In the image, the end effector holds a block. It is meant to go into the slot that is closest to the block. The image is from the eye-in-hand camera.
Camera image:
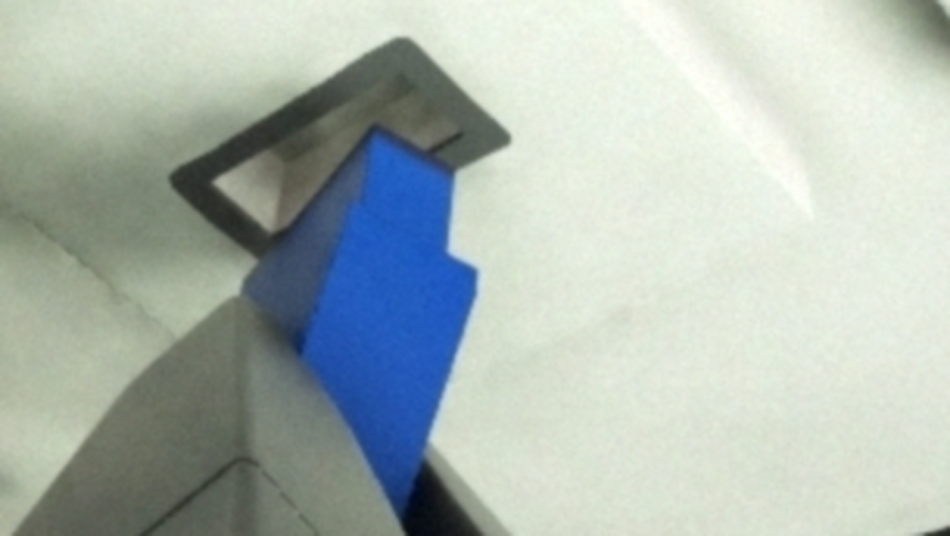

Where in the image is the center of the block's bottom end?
[345, 226]

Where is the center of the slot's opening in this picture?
[331, 161]

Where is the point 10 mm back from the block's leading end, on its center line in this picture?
[326, 329]

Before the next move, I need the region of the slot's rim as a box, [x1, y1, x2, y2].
[203, 70, 467, 242]

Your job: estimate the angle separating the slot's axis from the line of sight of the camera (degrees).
44°

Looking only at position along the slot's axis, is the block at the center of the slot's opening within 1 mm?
No

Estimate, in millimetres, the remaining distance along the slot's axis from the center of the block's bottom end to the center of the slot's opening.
7.0 mm

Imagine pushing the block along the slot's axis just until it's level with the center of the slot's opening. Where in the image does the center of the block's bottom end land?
[355, 158]

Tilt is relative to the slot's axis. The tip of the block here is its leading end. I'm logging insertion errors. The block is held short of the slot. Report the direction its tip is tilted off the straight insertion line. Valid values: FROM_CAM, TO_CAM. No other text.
FROM_CAM

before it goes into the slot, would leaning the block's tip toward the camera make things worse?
no

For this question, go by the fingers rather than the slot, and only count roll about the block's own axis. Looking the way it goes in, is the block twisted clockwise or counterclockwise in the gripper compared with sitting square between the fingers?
It's twisted counterclockwise in the gripper.

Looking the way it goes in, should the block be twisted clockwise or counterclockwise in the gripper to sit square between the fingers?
It should be twisted clockwise in the gripper.

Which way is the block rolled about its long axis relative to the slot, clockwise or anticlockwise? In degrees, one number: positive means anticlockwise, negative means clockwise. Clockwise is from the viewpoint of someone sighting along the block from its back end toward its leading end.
18

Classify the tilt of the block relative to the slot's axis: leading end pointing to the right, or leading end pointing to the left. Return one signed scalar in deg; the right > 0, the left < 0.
1

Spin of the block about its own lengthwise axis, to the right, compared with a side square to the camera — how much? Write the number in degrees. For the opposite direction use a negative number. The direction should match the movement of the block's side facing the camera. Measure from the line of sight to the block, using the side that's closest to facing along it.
24

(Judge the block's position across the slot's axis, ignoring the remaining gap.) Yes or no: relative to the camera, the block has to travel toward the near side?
No

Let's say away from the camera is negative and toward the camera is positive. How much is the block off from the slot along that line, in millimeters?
+0.7 mm
